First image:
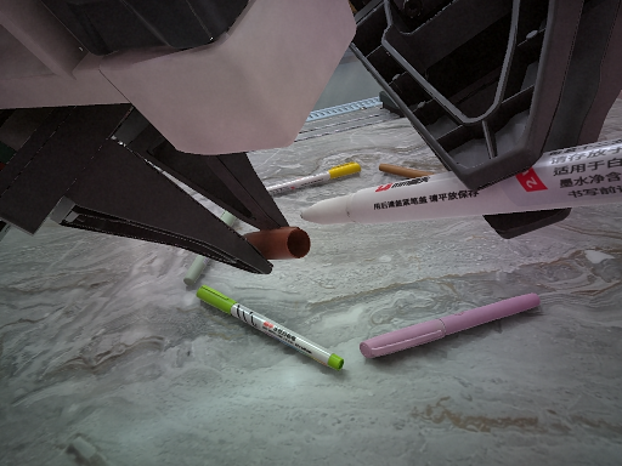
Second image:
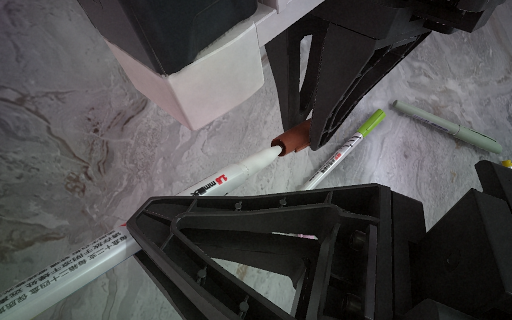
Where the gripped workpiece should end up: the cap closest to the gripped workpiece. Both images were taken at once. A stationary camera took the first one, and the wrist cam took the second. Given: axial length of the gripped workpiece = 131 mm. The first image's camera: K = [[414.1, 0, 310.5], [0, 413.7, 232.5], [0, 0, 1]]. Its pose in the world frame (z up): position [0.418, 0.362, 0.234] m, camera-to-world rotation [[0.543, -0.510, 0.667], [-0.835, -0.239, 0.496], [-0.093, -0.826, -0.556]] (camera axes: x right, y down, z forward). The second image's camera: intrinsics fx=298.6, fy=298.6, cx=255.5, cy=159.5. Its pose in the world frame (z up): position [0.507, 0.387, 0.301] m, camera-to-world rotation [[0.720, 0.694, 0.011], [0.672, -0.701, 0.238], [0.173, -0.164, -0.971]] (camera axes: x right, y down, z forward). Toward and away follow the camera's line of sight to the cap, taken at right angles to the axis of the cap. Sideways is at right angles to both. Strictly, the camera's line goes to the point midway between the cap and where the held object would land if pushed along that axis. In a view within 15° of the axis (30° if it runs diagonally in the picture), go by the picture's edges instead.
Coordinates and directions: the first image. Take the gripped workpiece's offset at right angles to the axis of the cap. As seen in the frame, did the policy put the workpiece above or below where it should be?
Above

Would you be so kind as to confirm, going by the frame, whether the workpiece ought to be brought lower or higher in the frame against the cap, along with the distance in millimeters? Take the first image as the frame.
Lower, 10 mm
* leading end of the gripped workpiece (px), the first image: x=301, y=215
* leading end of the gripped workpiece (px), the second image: x=281, y=147

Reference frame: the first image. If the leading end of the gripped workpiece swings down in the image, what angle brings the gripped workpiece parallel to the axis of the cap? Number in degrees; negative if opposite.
0

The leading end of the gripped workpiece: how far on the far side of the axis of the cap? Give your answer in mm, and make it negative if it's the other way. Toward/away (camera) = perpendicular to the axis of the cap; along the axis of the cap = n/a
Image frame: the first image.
-2

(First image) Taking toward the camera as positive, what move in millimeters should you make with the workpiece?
-2 mm
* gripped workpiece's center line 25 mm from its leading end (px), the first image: x=349, y=209
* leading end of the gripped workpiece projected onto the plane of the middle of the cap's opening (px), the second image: x=290, y=142
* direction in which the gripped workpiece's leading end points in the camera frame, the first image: [-0.57, 0.05, 0.82]

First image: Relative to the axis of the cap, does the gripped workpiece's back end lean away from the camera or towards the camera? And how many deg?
1 degree away
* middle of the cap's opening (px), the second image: x=278, y=147
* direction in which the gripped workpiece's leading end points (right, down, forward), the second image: [0.66, -0.39, 0.64]
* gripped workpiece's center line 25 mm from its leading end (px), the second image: x=247, y=167
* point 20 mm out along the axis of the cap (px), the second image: x=253, y=162
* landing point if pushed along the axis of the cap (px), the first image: x=290, y=217
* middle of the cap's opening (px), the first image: x=298, y=243
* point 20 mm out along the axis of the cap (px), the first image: x=332, y=241
